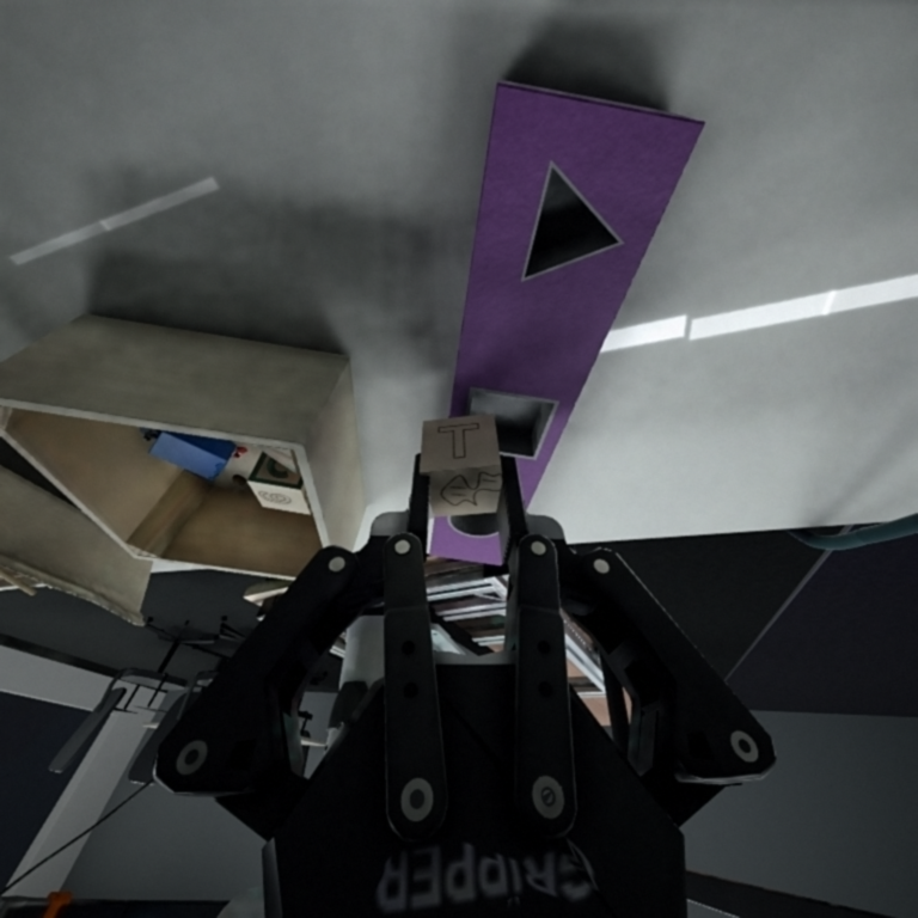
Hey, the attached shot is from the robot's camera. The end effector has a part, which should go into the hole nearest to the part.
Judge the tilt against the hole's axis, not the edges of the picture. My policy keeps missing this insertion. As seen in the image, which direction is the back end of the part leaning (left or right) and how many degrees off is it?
Right, 6 degrees

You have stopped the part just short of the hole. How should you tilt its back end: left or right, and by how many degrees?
Left, 6°

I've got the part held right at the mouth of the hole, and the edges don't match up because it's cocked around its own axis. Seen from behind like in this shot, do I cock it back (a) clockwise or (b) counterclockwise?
a

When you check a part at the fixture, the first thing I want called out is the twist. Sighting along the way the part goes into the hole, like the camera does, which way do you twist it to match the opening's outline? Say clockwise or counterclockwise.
clockwise

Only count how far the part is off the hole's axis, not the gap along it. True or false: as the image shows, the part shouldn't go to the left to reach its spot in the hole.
True

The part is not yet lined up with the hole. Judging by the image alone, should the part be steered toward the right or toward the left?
Toward the right
